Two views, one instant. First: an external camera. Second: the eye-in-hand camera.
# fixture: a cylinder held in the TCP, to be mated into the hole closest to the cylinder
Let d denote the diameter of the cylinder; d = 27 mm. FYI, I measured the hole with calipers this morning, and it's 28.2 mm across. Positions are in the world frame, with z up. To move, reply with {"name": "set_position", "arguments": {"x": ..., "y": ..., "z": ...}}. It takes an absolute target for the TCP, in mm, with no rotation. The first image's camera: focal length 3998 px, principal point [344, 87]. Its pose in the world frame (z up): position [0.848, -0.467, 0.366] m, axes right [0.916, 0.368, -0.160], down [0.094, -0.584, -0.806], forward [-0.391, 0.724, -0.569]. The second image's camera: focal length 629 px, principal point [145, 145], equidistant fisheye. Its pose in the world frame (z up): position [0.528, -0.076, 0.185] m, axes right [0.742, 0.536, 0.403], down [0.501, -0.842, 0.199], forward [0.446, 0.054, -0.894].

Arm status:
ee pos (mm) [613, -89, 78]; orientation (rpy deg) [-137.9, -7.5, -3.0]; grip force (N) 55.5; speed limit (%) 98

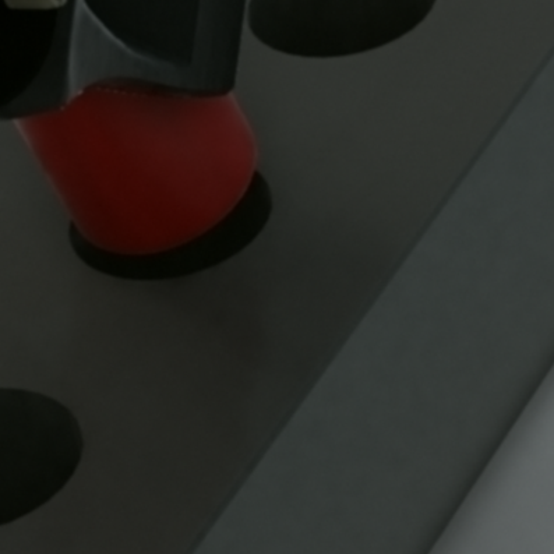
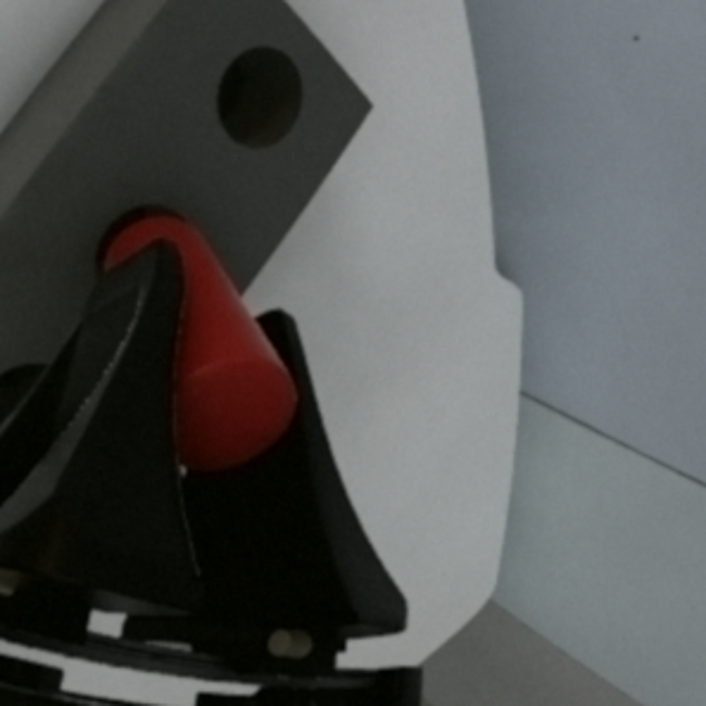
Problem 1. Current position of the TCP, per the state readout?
[613, -89, 78]
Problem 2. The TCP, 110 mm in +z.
{"name": "set_position", "arguments": {"x": 613, "y": -89, "z": 188}}
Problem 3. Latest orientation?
[-137.9, -7.5, -3.0]
